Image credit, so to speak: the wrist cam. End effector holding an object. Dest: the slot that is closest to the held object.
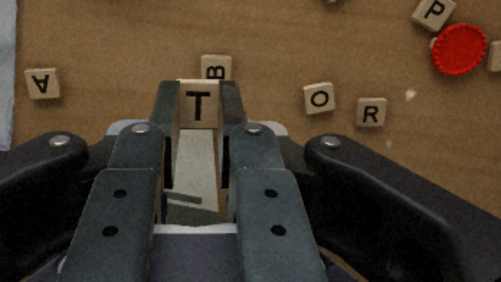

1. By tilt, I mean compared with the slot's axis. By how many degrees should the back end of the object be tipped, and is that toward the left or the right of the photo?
12.0°, toward the right.

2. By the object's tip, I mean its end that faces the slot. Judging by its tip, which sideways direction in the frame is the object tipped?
Right

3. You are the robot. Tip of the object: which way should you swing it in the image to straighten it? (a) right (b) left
b

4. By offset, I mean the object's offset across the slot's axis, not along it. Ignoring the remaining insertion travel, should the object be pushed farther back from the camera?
Yes.

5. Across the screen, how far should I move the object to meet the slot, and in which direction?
1.0 mm to the left
